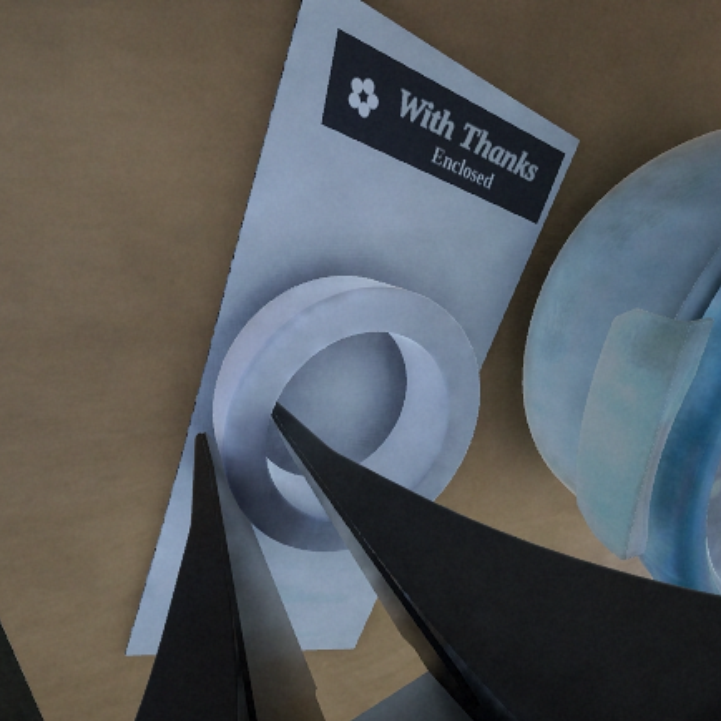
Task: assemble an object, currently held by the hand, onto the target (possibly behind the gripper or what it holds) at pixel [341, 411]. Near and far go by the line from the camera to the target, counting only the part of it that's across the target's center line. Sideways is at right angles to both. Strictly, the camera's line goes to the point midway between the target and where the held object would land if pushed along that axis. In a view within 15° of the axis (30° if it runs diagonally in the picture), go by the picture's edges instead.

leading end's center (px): [331, 399]
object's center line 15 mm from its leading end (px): [350, 418]
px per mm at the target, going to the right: 2.9
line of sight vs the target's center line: 32 degrees
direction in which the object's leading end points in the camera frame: [-0.34, -0.36, 0.87]
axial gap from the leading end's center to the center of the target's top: 8.7 mm
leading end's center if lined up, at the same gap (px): [350, 421]
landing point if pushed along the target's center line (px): [323, 390]

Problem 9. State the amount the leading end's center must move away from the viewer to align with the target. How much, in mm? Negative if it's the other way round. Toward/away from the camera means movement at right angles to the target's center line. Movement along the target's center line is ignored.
10.8
